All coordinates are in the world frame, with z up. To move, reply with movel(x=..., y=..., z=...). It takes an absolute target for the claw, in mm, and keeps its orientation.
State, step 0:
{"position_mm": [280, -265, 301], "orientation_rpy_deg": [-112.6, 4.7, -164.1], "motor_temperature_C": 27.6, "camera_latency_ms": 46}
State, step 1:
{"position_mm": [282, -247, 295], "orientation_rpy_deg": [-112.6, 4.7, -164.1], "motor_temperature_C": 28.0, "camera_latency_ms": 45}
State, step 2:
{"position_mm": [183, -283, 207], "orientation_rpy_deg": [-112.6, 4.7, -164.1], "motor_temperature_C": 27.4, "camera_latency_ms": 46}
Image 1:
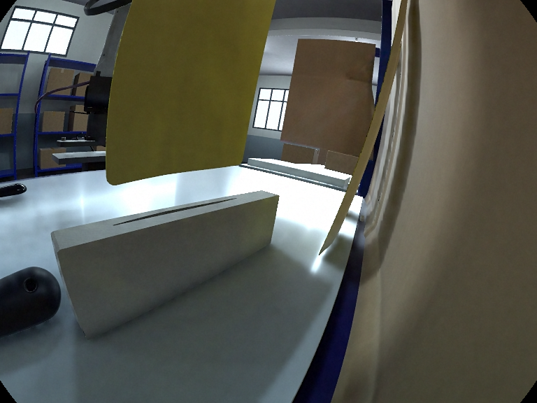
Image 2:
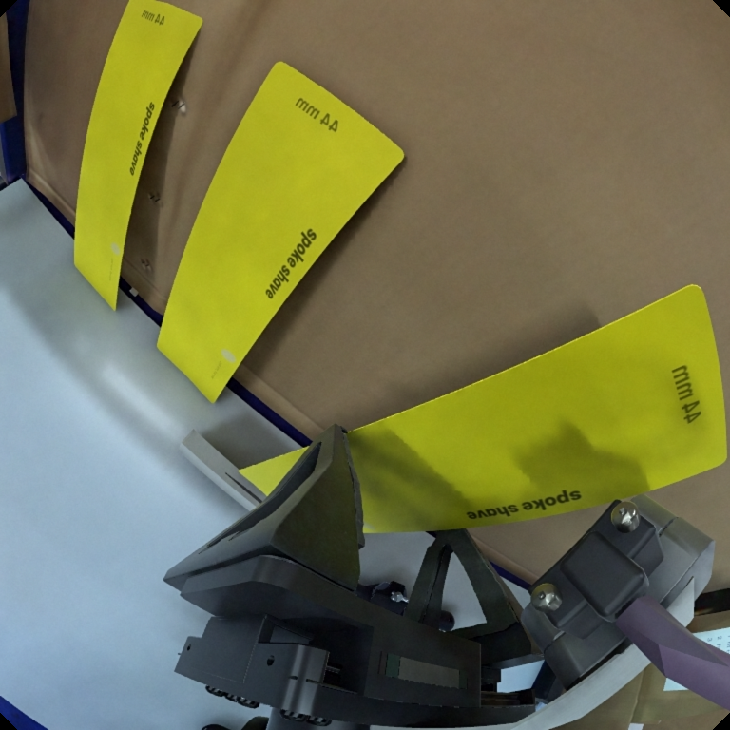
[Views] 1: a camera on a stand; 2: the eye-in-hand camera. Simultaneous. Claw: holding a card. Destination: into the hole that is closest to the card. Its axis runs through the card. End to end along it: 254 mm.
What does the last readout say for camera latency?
46 ms
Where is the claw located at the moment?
[183, -283, 207]
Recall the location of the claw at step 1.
[282, -247, 295]
